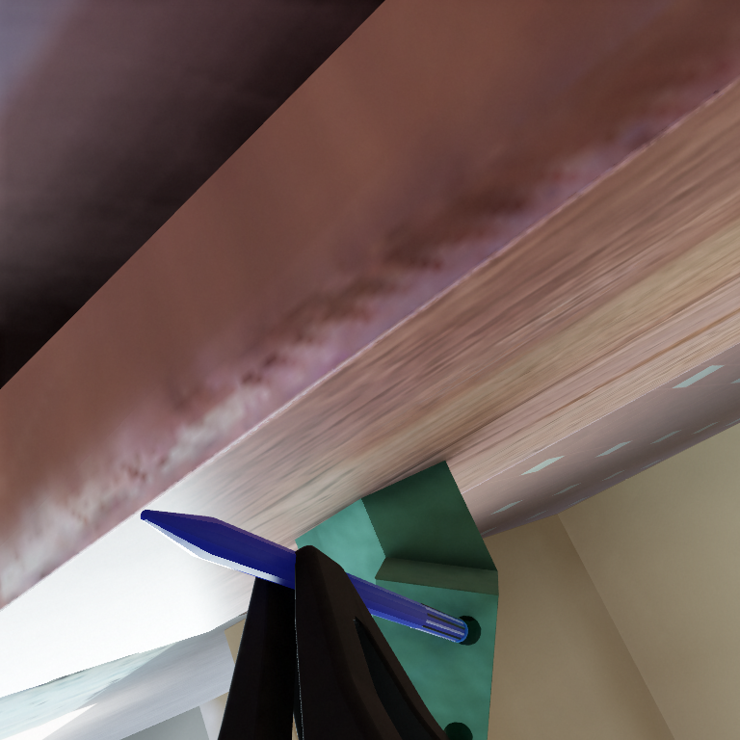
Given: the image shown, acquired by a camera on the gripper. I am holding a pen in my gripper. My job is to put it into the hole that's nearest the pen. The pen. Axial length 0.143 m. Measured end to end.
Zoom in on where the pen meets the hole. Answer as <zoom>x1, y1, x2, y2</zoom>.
<zoom>370, 570, 530, 730</zoom>
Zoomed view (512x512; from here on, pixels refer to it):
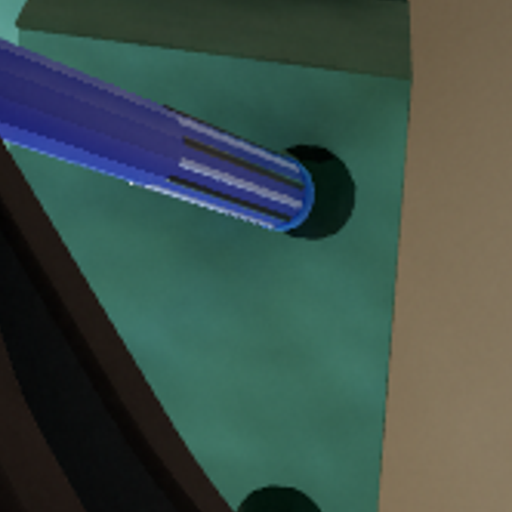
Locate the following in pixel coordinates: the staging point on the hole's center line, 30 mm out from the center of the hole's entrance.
x=296, y=326
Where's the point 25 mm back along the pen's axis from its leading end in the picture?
x=196, y=162
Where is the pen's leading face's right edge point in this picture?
x=319, y=199
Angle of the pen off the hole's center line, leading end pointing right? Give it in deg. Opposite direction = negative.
+18.1
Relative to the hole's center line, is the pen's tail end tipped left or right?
left
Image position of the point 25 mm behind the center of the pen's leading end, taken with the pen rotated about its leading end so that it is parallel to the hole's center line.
x=272, y=306
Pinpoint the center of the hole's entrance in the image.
x=307, y=192
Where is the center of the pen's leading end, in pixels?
x=285, y=194
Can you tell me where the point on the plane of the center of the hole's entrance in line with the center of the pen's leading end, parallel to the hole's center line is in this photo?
x=286, y=181
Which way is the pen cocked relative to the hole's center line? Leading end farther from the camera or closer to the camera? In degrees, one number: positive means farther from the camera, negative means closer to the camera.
+24.7
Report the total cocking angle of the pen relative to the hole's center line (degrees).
30.3
